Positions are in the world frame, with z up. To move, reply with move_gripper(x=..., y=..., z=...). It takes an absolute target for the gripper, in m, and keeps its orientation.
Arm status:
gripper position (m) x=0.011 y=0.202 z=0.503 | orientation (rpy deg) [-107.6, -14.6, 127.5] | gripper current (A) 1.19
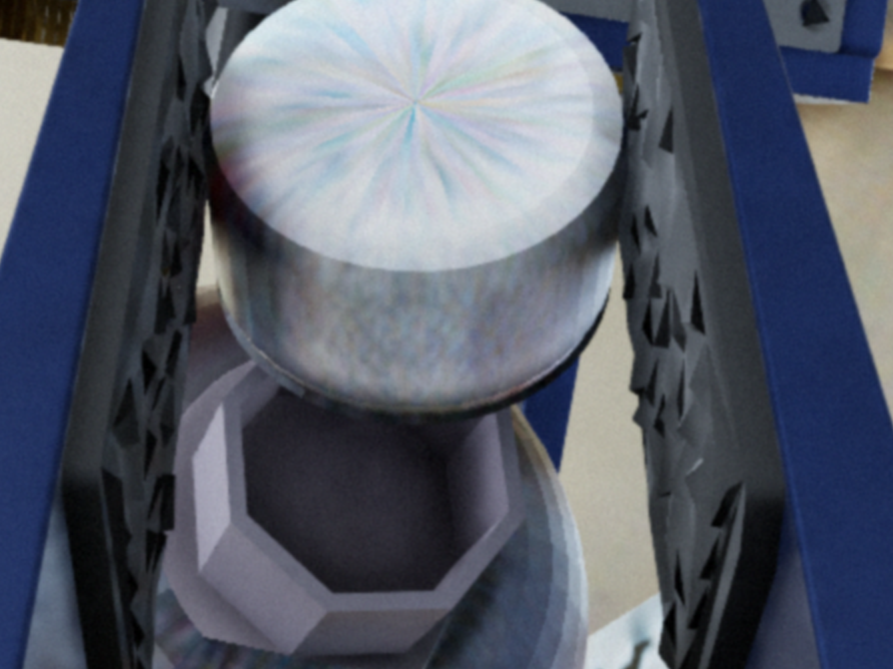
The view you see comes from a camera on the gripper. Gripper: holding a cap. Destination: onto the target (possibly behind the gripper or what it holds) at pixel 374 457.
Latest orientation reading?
[-107.6, -14.6, 127.5]
